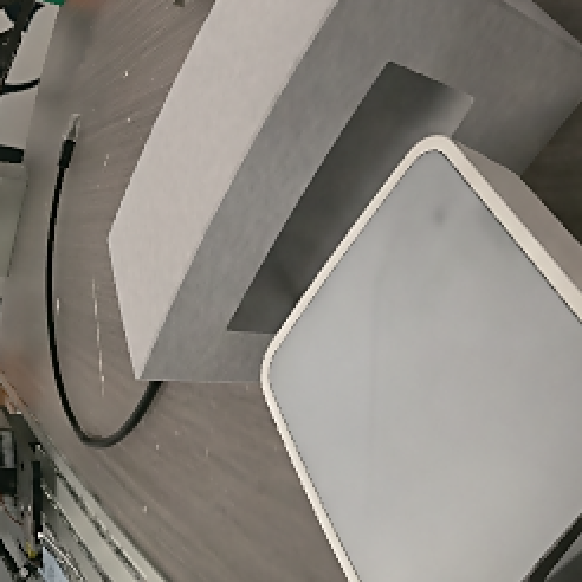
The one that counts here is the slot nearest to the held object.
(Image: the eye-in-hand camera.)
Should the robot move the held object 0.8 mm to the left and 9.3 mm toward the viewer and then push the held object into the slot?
No. Tilt the held object's rear end 3.4° away from the viewer, pivoting on its leading end. Roll it 5.9° anticlockwise, as seen from its rear end. Then make that move, and guide it straight in.
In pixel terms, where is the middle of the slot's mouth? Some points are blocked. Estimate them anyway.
x=341, y=219
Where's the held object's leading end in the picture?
x=370, y=264
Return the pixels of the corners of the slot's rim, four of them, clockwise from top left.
x=388, y=59, x=478, y=99, x=311, y=336, x=225, y=330
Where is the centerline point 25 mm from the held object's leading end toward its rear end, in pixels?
x=420, y=348
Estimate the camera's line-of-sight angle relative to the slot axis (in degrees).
47.2
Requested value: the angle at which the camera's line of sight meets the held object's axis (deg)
48.2
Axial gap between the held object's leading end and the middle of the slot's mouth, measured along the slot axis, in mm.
7.1 mm
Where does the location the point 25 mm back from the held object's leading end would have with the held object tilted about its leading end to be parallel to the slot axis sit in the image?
x=419, y=353
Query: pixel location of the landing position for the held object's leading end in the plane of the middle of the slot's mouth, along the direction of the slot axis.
x=358, y=242
